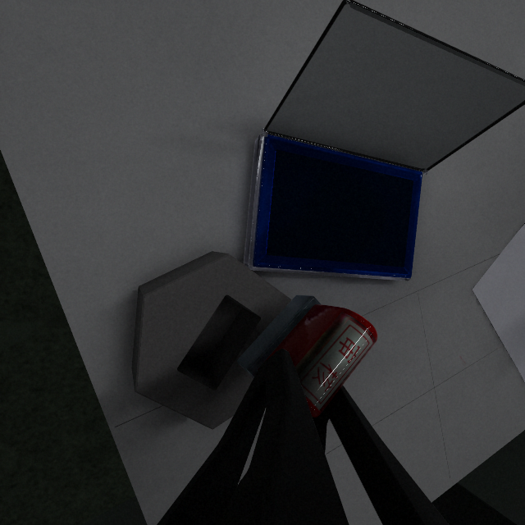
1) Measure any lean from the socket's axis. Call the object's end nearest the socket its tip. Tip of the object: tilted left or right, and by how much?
Right by 4°
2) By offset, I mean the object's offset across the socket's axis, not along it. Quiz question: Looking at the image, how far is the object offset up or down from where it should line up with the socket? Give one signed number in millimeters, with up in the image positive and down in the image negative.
+5.4 mm
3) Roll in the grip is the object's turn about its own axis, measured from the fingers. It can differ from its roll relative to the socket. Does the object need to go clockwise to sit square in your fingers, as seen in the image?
No
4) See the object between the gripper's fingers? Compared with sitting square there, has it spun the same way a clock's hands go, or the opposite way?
It has spun the same way as a clock's hands, by 13°.
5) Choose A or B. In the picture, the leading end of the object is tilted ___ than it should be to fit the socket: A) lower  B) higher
A
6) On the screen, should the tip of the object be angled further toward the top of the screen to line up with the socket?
Yes
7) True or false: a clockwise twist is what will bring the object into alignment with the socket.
False
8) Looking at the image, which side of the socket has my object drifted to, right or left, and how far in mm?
Right, 23.6 mm
